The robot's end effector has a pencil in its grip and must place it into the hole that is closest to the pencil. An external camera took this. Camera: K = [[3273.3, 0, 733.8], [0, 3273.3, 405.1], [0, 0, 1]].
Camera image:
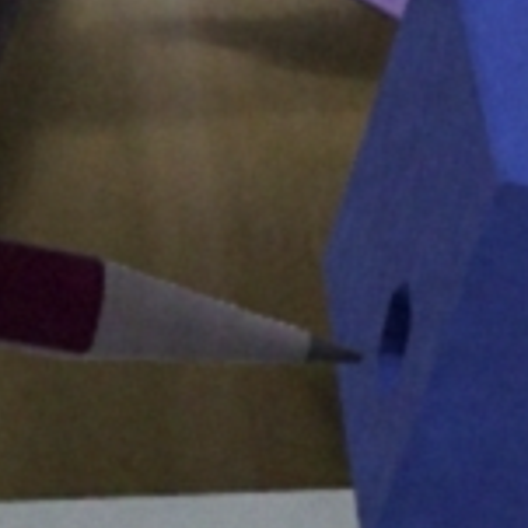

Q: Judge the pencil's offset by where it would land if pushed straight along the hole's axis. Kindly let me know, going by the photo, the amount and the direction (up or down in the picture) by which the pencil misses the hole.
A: Down, 2 mm
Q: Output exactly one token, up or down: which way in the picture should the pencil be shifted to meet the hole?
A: up
